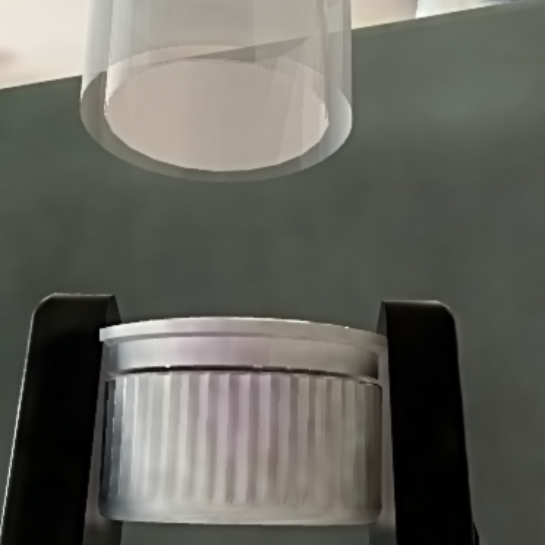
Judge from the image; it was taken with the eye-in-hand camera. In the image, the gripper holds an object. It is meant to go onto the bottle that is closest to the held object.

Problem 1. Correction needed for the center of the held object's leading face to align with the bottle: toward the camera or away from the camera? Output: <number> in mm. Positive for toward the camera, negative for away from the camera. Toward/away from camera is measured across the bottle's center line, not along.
-0.4

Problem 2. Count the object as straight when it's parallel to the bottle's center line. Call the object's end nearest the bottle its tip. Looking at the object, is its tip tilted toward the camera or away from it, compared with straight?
toward

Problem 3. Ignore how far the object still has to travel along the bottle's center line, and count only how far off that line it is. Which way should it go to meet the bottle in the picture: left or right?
Left

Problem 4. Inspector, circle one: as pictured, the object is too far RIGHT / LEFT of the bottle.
Right

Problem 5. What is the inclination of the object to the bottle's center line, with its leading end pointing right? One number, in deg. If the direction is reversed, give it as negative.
0.2
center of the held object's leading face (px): [244, 336]
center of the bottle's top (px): [217, 120]
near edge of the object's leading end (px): [247, 313]
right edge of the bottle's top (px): [329, 124]
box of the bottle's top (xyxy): [105, 59, 328, 172]
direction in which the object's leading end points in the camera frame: [0.02, -0.98, 0.20]
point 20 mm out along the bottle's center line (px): [210, 309]
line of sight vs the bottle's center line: 60.2°

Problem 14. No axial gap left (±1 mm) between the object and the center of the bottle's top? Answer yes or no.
no
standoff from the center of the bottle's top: 22.7 mm
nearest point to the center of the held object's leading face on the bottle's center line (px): [209, 336]
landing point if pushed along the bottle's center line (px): [249, 119]
